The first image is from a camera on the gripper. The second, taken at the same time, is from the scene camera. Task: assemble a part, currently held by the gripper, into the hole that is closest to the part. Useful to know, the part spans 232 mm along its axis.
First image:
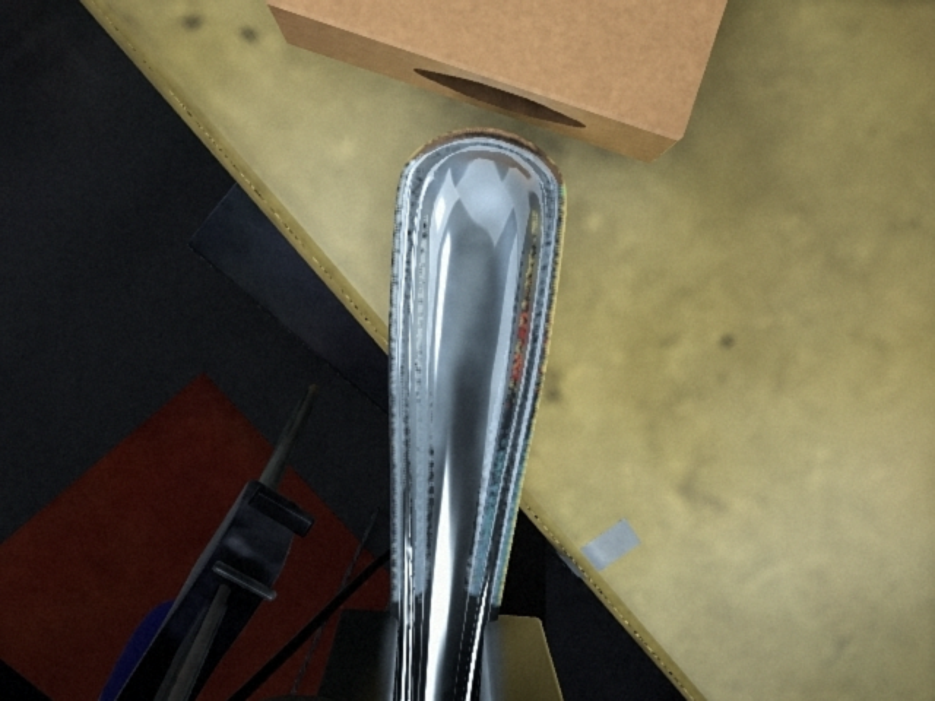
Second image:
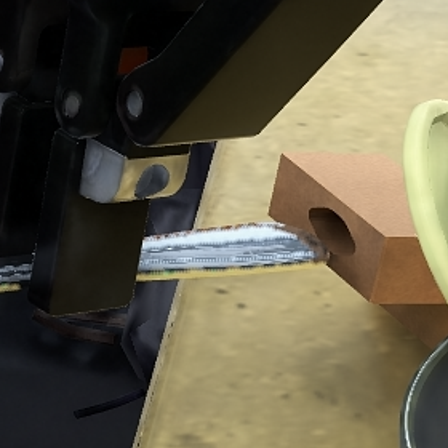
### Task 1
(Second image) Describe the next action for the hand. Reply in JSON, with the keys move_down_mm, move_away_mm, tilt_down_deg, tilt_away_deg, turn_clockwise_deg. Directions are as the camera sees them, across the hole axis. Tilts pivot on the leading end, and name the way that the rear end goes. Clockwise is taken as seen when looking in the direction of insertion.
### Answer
{"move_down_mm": -2.4, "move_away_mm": -1.2, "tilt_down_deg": -5, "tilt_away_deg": 12, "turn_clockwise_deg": 0}
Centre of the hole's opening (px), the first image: [499, 98]
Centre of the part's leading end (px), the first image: [488, 127]
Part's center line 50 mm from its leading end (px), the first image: [450, 533]
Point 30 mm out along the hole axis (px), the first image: [422, 336]
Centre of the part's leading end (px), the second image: [316, 241]
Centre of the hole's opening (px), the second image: [331, 231]
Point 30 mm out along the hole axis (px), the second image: [211, 229]
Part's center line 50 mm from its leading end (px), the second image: [137, 259]
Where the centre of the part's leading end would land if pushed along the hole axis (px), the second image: [328, 241]
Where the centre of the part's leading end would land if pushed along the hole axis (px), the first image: [496, 103]
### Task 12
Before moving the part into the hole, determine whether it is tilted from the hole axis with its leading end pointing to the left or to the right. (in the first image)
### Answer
Left
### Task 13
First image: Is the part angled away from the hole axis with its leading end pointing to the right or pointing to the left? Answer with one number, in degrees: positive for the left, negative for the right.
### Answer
+13
